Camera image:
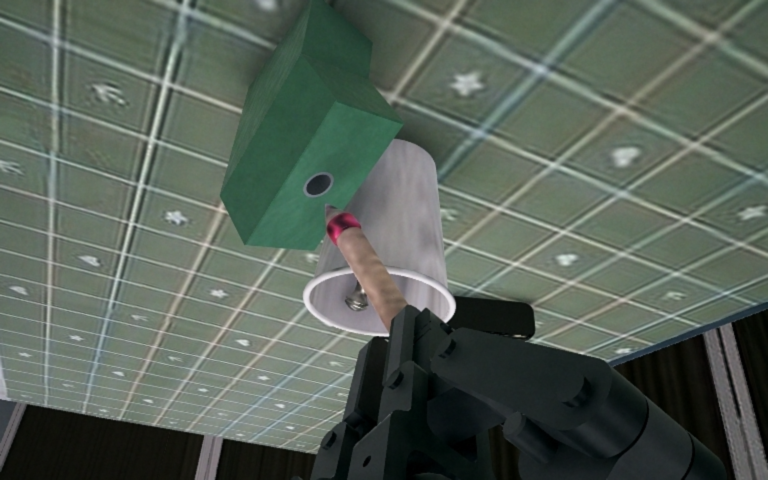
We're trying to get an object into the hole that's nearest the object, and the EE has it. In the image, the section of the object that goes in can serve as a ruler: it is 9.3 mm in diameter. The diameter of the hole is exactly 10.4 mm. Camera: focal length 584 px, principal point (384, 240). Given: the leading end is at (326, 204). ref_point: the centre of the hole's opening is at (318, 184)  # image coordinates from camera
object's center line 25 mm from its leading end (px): (354, 249)
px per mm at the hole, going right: 2.6
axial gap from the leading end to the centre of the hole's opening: 7.0 mm
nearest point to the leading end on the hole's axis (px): (326, 196)
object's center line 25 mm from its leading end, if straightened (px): (355, 249)
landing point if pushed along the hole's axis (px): (318, 192)
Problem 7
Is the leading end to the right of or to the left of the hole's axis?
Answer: left
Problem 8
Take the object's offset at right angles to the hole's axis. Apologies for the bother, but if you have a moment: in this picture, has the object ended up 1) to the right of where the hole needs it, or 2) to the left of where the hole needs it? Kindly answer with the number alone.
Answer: 2
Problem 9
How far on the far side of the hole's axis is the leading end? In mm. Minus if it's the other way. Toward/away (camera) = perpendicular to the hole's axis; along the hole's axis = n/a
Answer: 3.7
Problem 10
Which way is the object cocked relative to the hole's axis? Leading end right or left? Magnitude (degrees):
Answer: 0°
